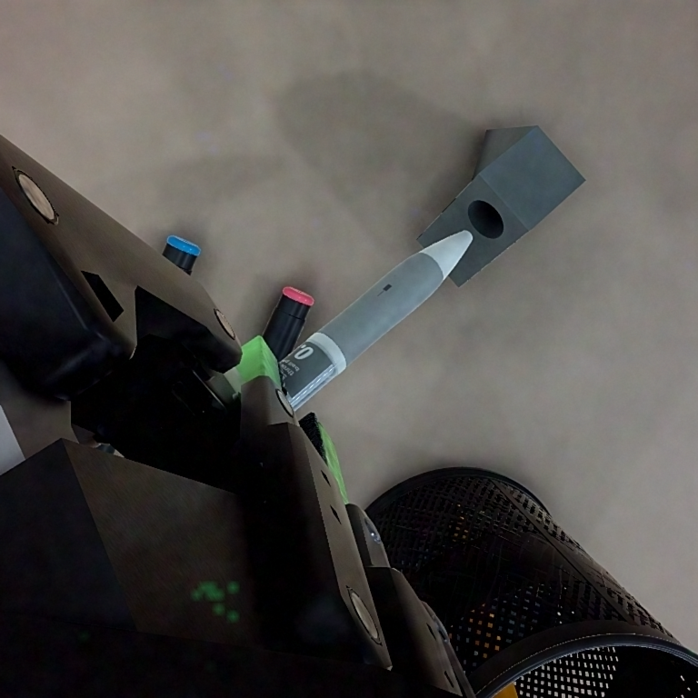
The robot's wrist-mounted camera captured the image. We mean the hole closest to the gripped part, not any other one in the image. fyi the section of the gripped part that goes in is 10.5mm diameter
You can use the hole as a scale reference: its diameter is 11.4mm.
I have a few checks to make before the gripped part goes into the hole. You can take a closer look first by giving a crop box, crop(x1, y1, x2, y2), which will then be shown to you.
crop(350, 180, 540, 370)
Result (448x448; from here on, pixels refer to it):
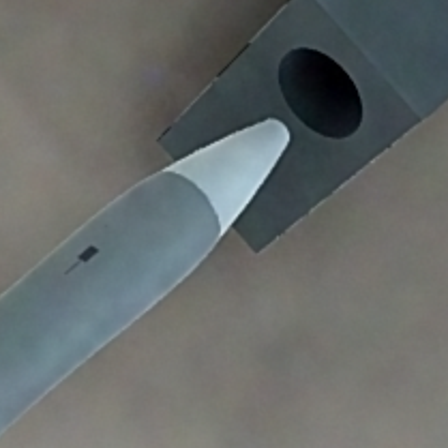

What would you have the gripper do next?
Move the gripped part 3.0 mm towards the camera. Then push it straight in.
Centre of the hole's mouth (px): (319, 93)
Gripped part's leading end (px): (278, 131)
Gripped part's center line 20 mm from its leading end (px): (157, 232)
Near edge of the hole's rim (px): (345, 71)
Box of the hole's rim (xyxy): [278, 47, 362, 138]
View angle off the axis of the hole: 52°
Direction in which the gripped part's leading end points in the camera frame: [0.69, -0.59, 0.42]

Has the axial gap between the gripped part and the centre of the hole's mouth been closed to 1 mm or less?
No
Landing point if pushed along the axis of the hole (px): (307, 106)
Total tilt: 1°
